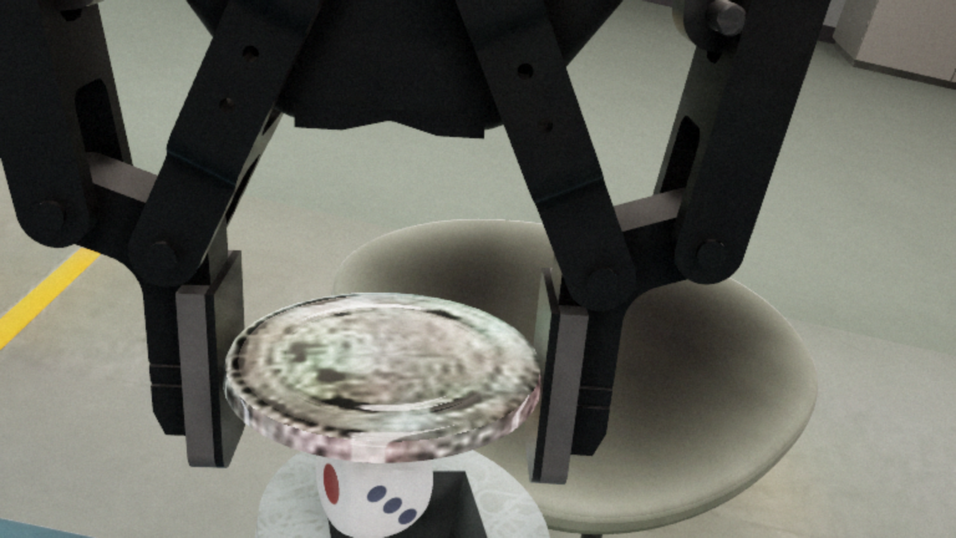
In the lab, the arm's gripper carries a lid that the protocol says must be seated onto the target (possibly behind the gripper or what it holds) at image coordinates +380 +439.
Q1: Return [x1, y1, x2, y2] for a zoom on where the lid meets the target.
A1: [190, 28, 700, 538]
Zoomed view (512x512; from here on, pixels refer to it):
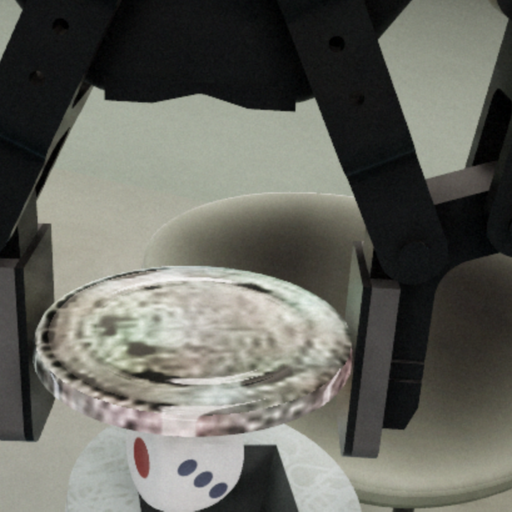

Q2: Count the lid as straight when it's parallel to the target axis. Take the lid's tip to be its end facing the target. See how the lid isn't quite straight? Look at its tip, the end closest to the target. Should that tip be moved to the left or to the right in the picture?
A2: Left

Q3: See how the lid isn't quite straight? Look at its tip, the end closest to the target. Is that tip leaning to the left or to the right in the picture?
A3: Right

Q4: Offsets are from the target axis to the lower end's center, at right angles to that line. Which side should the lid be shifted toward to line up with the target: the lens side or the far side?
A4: the lens side

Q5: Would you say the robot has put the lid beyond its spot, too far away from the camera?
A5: Yes

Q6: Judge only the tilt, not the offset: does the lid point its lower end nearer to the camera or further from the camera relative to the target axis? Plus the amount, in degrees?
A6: 5 deg nearer

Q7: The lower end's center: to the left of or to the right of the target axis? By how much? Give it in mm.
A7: 1 mm left

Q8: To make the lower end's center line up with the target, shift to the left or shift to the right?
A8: right
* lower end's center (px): (195, 346)
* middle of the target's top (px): (190, 413)
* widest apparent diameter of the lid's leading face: 319 px
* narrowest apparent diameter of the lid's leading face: 156 px
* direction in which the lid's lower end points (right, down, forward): [-0.06, 0.92, 0.38]
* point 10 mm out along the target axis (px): (199, 370)
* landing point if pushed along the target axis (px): (188, 384)
